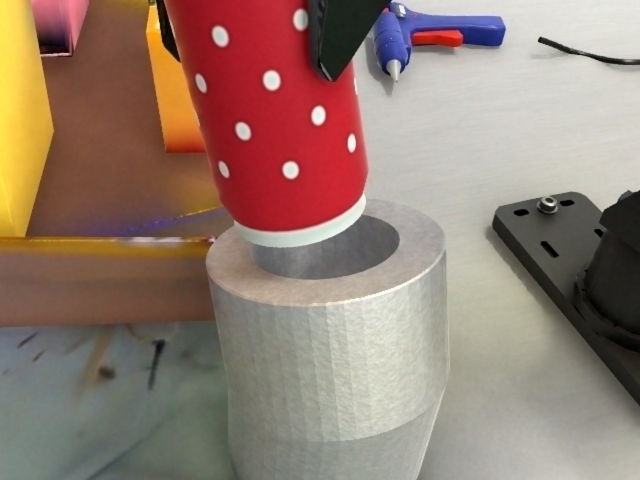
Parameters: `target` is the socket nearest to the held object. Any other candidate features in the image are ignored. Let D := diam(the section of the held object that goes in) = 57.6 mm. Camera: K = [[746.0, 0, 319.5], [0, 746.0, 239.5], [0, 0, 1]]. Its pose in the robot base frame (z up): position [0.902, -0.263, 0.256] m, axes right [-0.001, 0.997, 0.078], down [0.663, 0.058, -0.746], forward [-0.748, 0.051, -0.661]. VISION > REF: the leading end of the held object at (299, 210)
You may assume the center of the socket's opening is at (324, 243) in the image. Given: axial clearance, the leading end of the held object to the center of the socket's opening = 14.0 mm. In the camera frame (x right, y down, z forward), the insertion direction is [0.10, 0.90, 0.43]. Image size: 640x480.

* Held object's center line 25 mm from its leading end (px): (287, 152)
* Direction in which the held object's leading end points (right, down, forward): [0.17, 0.83, 0.53]
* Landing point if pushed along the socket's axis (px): (303, 242)
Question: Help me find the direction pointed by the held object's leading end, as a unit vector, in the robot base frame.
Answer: [0.16, 0.24, -0.96]
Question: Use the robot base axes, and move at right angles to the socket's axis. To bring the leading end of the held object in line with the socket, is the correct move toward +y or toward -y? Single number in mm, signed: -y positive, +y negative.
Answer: -8.2
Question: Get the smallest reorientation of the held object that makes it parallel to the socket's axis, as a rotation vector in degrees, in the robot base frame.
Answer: [-4, -7, -2]
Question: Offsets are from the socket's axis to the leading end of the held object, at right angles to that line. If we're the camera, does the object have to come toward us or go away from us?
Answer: toward us
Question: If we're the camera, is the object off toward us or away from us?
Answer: away from us
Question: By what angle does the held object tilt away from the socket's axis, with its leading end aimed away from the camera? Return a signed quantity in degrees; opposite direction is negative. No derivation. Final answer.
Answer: 7
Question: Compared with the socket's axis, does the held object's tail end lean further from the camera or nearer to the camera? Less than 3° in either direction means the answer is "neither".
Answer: Nearer
